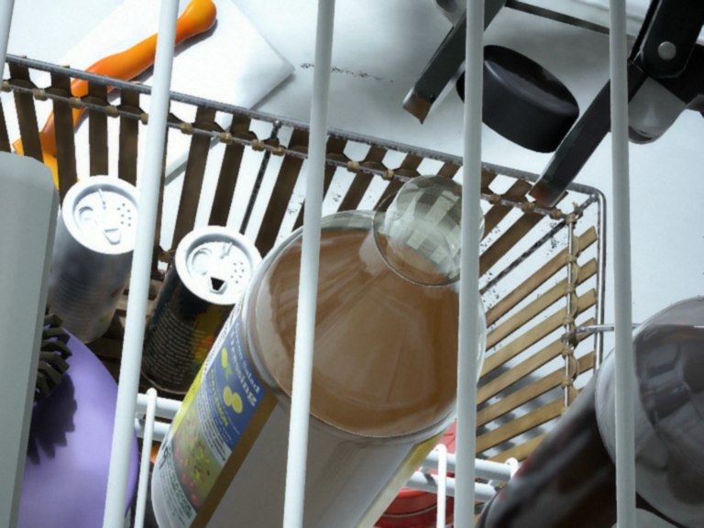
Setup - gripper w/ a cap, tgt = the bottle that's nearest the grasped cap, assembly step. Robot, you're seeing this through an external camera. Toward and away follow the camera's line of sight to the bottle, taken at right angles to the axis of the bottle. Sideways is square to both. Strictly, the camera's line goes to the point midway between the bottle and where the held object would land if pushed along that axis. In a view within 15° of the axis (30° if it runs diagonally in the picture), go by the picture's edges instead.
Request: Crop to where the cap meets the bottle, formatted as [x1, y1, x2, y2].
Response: [300, 20, 620, 340]
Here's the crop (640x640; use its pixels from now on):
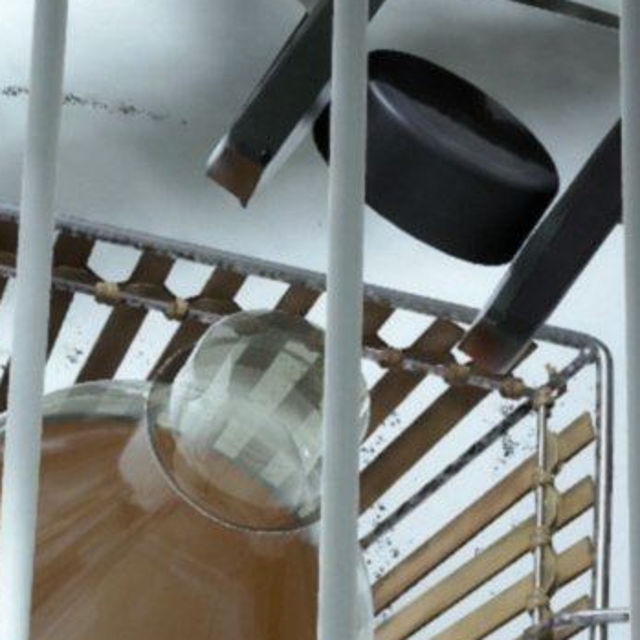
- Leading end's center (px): (413, 191)
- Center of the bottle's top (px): (283, 385)
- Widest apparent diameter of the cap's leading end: 242 px
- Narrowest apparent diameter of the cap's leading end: 78 px
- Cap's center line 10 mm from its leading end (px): (457, 128)
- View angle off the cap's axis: 71°
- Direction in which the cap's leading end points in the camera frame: [-0.51, 0.76, 0.40]
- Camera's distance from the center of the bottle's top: 60.1 cm
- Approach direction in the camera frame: [-0.29, 0.49, 0.82]
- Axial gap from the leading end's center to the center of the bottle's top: 30.8 mm
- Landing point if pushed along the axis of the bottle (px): (330, 319)

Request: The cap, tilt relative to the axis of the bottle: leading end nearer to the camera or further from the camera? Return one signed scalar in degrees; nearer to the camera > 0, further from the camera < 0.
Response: 31

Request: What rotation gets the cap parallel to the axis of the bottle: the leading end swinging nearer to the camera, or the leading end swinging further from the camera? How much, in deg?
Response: 31° further

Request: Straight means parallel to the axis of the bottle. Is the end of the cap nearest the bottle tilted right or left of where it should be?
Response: left

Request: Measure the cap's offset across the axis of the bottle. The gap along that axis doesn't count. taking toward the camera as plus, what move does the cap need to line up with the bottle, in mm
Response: +13.3 mm

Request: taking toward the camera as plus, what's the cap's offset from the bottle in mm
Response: -13.3 mm
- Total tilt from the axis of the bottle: 31°
